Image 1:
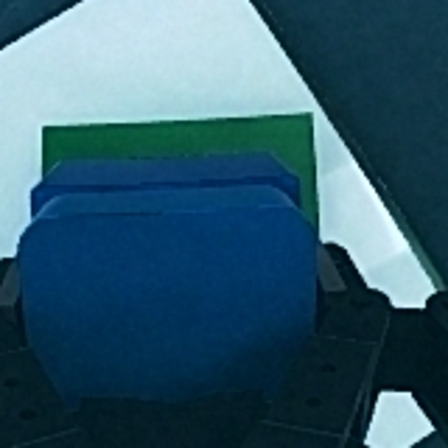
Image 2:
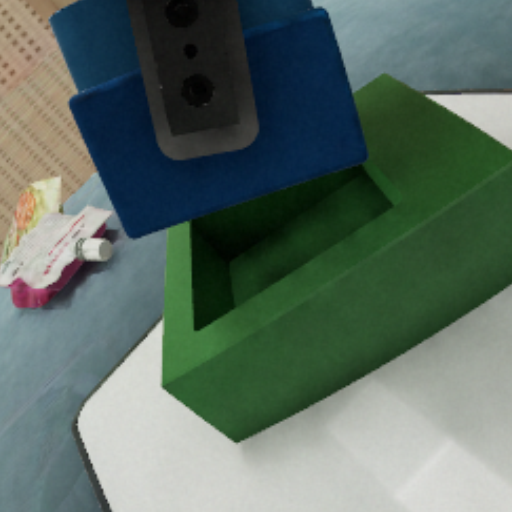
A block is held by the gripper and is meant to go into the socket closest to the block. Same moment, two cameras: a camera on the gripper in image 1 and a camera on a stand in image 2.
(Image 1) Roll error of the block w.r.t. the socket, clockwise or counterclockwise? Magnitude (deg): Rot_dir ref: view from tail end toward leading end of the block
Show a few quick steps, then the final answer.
Across its leading end, its midline runs from (63, 263) to (276, 253)
Matched to the socket, that would run from (63, 262) to (276, 254)
So it's rolled about 0°
Answer: 0°
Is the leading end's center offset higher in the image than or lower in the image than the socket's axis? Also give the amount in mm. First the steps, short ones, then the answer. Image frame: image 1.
Leading end at (169, 260), socket at (176, 258)
Gap along the axis ≈ 18.3 mm
Pushed straight in, it lands at (177, 258)
Its miss has a component of 0.8 px down in the image
Scale that way ≈ 3.05 px/mm
Offset = 0.8 / 3.05 = 0.3 mm
Answer: 0.3 mm lower
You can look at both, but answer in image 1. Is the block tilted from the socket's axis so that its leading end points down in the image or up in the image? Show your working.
Leading end at (169, 260)
50 mm back along its center line: (170, 331)
If it were straight, that would be at (140, 266)
The difference has a component of 65.4 px down in the image
At about 4.44 px/mm, that's 65.4 / 4.44 = 14.7 mm
Its tail end leans asin(14.7 / 50) = 17° that way, so its leading end points up in the image
Answer: up
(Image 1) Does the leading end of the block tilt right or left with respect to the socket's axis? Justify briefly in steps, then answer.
Leading end at (169, 260)
50 mm back along its center line: (170, 331)
If it were straight, that would be at (140, 266)
The difference has a component of 28.9 px right
At about 4.54 px/mm, that's 28.9 / 4.54 = 6.4 mm
Its tail end leans asin(6.4 / 50) = 7° that way, so its leading end points left
Answer: left
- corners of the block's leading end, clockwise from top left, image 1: (55, 160), (273, 150), (276, 346), (72, 356)
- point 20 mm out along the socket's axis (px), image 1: (168, 259)
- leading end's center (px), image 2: (241, 167)
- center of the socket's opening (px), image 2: (274, 211)
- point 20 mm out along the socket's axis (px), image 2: (237, 164)
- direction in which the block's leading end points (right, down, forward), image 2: [0.33, 0.84, 0.43]
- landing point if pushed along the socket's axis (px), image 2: (275, 210)
